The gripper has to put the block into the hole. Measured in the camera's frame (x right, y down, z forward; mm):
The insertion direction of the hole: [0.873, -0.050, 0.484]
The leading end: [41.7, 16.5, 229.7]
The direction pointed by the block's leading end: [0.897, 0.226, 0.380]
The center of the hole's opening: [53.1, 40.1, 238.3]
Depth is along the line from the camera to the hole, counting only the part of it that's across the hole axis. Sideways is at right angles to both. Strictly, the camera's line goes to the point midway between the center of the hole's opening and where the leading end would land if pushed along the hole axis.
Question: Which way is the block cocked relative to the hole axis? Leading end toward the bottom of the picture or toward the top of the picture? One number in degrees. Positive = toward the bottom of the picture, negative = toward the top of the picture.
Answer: +17

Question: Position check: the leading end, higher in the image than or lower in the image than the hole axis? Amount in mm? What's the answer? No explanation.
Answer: 23.4 mm higher

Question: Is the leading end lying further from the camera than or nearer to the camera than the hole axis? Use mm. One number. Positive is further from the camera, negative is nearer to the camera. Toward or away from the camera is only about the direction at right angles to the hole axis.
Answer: -6.7

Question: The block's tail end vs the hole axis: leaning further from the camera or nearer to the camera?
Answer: further
